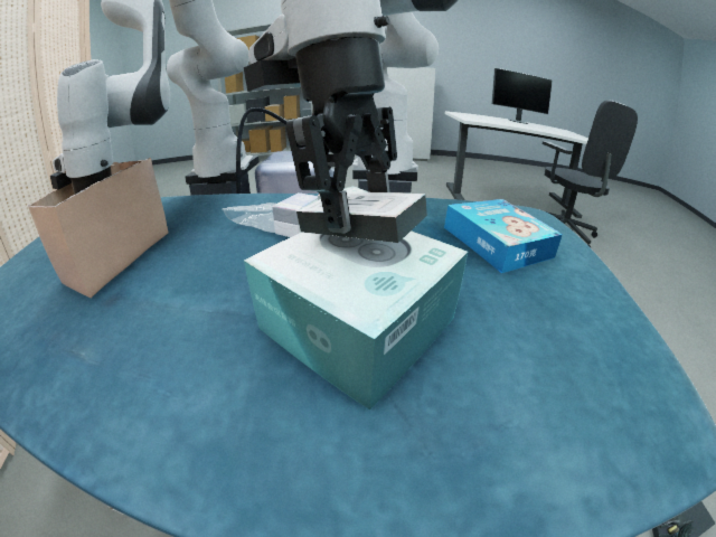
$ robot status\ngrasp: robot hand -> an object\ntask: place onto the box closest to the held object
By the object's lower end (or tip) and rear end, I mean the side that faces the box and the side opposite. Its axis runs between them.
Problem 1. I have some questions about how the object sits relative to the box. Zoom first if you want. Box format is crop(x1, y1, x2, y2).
crop(180, 90, 560, 470)
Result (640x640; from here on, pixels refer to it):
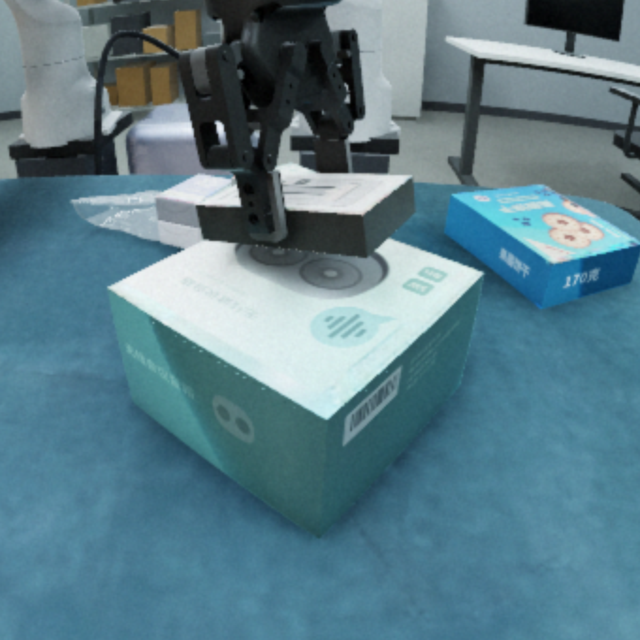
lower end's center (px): (308,226)
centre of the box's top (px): (300,278)
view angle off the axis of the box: 60°
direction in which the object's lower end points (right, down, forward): [0.14, 0.88, 0.45]
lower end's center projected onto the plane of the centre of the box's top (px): (307,261)

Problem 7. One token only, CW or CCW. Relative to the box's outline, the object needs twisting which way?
CW

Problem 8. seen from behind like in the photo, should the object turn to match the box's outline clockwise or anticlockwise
clockwise

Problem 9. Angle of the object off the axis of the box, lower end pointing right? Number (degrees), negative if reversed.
8

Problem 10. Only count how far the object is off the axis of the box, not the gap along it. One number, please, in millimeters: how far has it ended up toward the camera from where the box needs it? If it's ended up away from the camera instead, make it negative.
-21 mm

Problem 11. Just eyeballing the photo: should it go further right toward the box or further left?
It should go further left.

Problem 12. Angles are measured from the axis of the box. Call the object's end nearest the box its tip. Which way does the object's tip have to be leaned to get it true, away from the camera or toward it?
Away

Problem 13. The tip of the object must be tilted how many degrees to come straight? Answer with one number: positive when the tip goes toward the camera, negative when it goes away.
-6°

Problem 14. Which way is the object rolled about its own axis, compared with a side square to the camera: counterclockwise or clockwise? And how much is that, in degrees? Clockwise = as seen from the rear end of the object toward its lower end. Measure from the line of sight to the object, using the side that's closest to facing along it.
34° clockwise
